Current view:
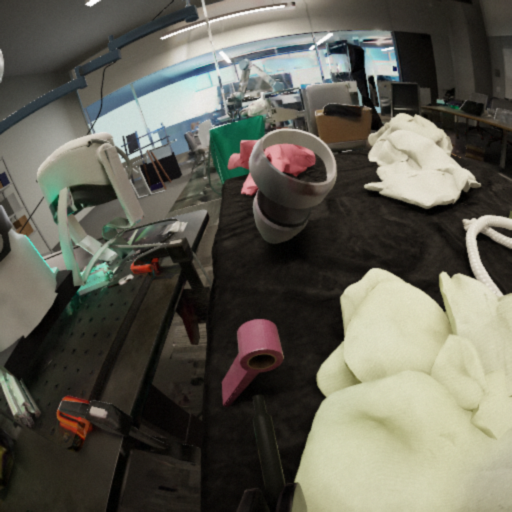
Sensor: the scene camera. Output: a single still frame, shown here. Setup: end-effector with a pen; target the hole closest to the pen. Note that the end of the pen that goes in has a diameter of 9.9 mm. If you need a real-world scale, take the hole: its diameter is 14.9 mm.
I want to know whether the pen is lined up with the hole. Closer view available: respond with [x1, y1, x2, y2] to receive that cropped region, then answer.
[190, 340, 330, 480]
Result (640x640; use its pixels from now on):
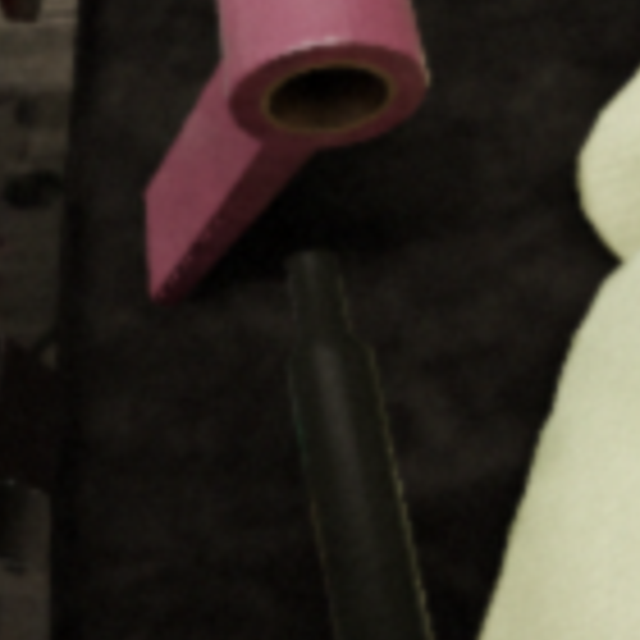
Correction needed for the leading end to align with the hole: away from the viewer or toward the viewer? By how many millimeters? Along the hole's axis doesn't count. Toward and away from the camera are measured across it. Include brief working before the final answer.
Leading end at [310, 256], hole at [328, 99]
Gap along the axis ≈ 17.8 mm
Pushed straight in, it lands at [293, 133]
Its miss has a component of 29.1 px away from the viewer
Scale that way ≈ 4.01 px/mm
Offset = 29.1 / 4.01 = 7.3 mm
=> 7.3 mm toward
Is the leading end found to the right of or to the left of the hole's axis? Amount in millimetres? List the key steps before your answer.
Leading end at [310, 256], hole at [328, 99]
Gap along the axis ≈ 17.8 mm
Pushed straight in, it lands at [293, 133]
Its miss has a component of 39.8 px to the left
Scale that way ≈ 8.01 px/mm
Offset = 39.8 / 8.01 = 5.0 mm
=> 5.0 mm left
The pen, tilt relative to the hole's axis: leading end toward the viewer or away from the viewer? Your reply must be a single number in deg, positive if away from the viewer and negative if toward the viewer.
-12
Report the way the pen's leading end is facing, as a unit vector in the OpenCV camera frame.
[-0.16, -0.71, 0.69]
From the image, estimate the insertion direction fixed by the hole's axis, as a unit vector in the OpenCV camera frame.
[-0.12, -0.55, 0.82]
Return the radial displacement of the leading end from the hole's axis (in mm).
8.8
